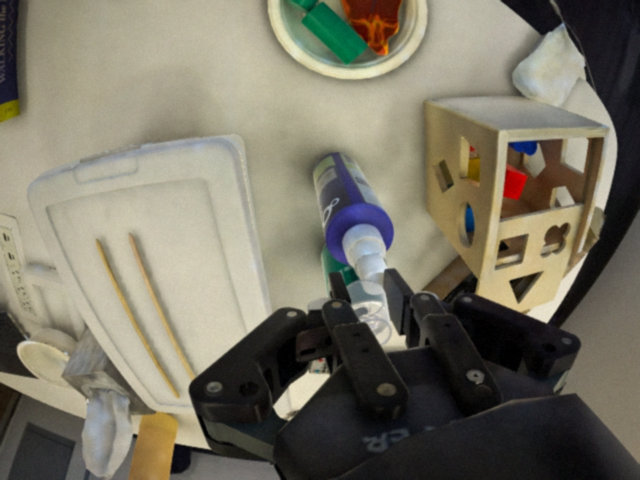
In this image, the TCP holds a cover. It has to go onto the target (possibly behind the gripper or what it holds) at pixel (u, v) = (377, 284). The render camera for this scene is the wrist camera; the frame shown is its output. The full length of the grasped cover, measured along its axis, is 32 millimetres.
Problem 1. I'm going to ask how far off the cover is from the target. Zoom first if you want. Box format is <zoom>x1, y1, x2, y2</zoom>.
<zoom>300, 240, 420, 360</zoom>
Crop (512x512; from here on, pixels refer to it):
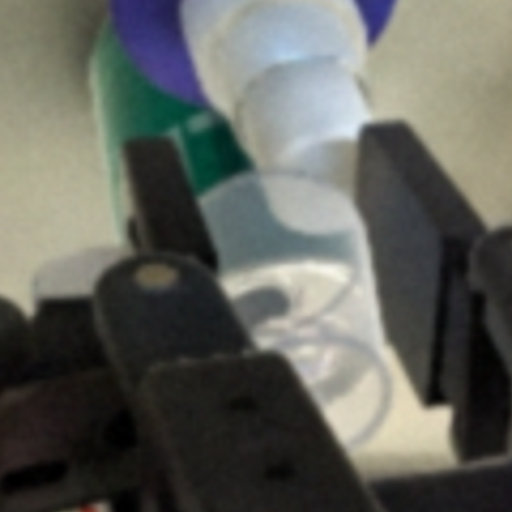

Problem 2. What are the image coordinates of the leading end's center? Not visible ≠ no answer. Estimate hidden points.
(268, 253)

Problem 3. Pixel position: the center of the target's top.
(331, 189)

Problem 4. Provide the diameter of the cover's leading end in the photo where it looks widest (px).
199 px

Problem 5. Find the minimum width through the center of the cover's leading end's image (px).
163 px

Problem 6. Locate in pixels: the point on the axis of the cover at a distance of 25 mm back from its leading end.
(301, 370)

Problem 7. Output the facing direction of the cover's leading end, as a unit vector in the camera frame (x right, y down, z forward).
[-0.03, -0.37, 0.93]

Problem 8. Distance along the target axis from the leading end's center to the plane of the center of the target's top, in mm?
10.7 mm

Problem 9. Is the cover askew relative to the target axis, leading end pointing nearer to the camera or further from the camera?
Further
